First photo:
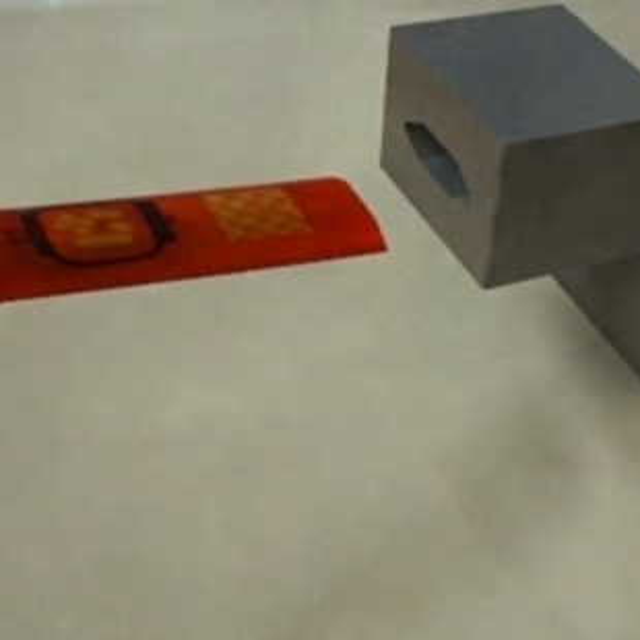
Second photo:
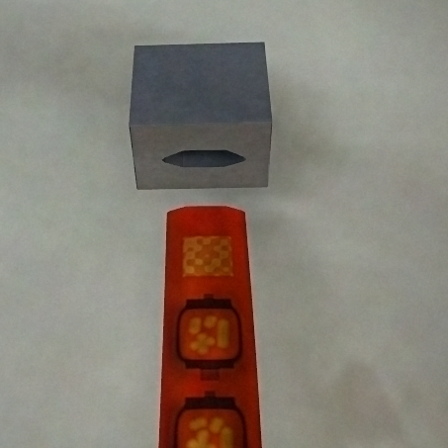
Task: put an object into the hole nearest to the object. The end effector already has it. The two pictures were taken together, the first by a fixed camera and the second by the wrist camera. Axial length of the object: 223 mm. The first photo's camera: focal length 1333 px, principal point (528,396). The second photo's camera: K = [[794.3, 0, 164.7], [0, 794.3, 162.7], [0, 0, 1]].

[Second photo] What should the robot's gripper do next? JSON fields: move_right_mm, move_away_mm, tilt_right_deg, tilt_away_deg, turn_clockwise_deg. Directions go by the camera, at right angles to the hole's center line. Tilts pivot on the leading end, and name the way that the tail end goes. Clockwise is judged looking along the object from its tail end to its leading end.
{"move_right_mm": -0.2, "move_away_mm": -7.0, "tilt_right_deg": 0, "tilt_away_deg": 5, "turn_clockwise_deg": 0}
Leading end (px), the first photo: (361,211)
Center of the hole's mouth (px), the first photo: (437,160)
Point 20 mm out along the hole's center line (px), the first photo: (325,181)
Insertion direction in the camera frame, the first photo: [0.86, -0.24, 0.46]
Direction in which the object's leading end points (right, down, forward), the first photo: [0.84, -0.17, 0.52]
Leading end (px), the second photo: (205,210)
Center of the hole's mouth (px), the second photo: (204,158)
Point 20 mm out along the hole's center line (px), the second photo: (205,213)
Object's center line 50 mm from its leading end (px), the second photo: (208,362)
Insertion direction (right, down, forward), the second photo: [0.02, -0.74, 0.67]
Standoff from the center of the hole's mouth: 14 mm
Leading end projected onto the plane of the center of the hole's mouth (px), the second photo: (205,174)
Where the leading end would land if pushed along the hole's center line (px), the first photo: (433,196)

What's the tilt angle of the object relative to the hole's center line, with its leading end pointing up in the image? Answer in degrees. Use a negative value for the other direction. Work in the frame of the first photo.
-4

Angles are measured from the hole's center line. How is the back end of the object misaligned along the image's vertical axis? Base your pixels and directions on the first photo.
Tilted up

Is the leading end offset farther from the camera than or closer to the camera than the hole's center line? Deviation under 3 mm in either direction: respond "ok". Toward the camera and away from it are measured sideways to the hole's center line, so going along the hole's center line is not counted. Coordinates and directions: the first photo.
Farther
